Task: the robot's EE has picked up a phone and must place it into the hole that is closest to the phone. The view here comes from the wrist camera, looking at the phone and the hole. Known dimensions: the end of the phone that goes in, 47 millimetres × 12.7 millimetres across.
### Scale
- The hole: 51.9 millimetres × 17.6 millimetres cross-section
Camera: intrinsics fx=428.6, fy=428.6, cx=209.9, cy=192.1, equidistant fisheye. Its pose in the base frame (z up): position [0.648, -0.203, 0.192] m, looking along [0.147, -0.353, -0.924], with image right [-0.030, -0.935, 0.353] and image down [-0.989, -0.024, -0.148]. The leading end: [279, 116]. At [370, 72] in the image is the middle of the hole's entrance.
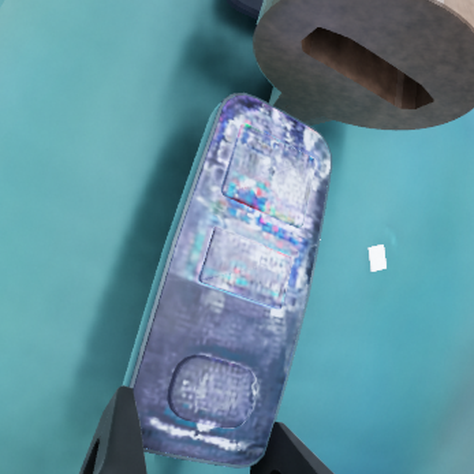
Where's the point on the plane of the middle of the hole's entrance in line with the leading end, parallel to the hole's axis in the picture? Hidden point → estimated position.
[287, 81]
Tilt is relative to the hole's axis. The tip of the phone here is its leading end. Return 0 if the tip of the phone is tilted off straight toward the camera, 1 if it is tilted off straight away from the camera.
1
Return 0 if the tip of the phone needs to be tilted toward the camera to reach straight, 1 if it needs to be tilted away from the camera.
0
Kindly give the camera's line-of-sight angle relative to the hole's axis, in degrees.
55°
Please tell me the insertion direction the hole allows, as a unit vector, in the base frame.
[0.95, -0.32, 0.00]
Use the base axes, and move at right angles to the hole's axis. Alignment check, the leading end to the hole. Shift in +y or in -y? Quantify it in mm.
-y, 15.6 mm
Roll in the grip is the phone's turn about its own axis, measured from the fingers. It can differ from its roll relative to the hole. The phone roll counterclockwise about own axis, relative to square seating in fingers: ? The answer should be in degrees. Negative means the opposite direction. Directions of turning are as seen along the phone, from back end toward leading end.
0
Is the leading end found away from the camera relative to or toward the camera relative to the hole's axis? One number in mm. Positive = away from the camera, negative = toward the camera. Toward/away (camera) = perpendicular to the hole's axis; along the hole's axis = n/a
+16.4
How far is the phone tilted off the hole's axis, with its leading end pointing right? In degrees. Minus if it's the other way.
-1
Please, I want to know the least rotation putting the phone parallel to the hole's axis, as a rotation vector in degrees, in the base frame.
[-2, -7, 3]
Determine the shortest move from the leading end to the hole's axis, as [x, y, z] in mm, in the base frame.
[-5.3, -15.6, 28.4]
